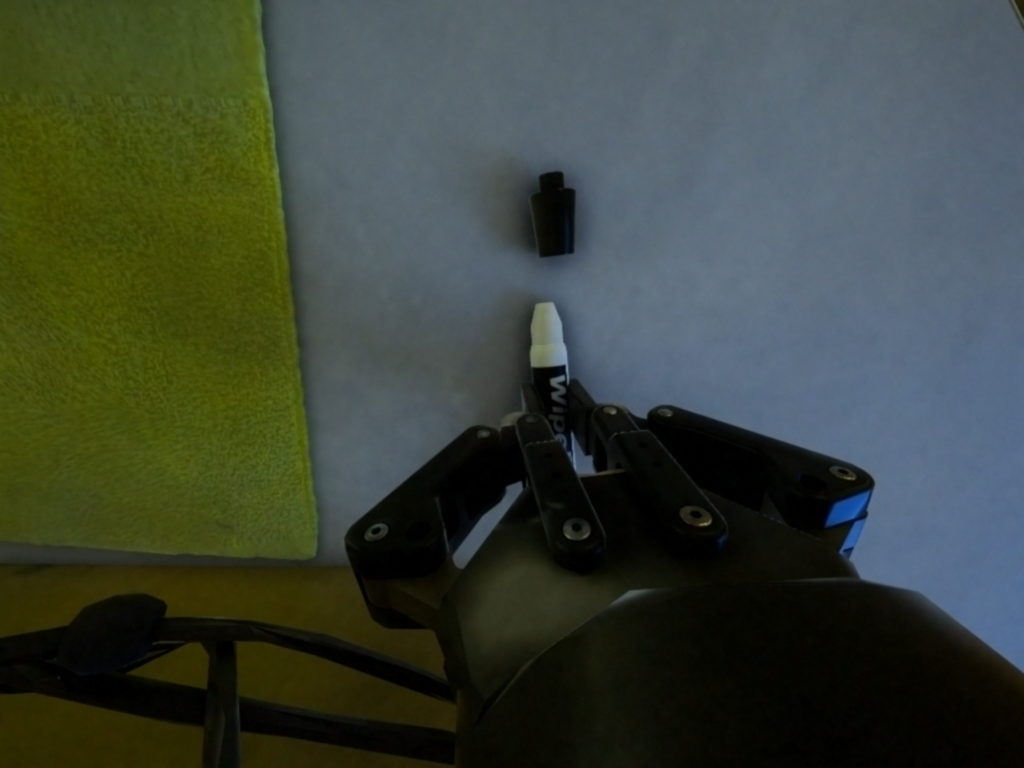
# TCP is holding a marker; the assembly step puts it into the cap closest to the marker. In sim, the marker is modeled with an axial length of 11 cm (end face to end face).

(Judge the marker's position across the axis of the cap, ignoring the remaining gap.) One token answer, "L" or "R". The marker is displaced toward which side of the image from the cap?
L
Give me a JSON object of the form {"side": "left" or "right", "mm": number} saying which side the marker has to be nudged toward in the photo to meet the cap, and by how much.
{"side": "right", "mm": 6.9}
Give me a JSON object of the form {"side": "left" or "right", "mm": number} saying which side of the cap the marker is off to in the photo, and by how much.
{"side": "left", "mm": 6.9}
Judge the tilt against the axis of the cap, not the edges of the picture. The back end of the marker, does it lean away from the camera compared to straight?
No
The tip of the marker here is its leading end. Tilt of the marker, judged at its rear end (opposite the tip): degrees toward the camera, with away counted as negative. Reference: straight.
12°
